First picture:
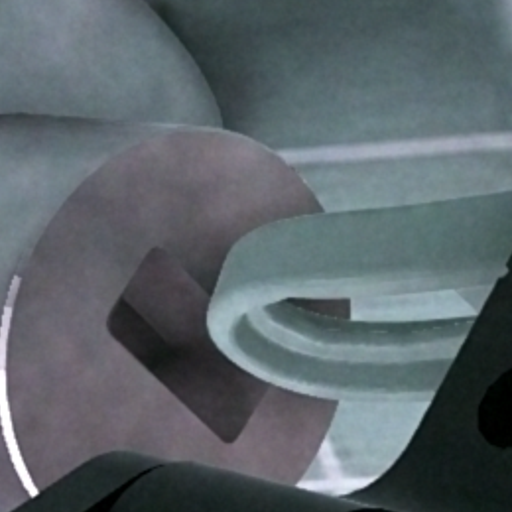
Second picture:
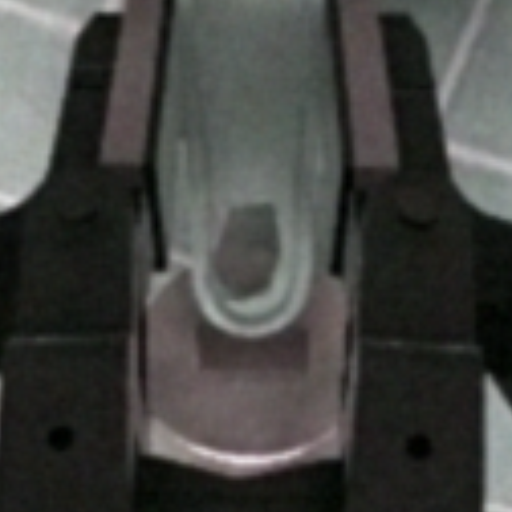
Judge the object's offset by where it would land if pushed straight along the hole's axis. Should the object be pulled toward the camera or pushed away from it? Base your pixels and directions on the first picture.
pulled
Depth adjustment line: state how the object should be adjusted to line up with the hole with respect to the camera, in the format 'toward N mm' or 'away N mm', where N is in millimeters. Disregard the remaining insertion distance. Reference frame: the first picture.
toward 1.2 mm
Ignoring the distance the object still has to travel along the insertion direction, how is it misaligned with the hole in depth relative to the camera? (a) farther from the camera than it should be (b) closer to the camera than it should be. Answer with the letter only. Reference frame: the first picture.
a
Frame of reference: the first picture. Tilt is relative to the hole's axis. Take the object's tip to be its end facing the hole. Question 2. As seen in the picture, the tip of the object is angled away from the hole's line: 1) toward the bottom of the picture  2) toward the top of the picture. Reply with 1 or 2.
1
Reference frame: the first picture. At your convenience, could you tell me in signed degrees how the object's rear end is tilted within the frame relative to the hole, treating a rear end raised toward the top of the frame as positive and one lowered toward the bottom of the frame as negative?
+13°
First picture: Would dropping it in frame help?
Yes
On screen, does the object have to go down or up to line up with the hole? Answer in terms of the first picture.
Down
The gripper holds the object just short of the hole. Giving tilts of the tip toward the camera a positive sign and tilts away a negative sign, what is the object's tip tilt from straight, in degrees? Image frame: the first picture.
+7°
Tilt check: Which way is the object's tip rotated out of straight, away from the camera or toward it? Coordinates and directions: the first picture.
The tip is rotated 7° toward the camera.
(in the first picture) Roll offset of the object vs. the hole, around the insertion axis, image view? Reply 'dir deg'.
ccw 2
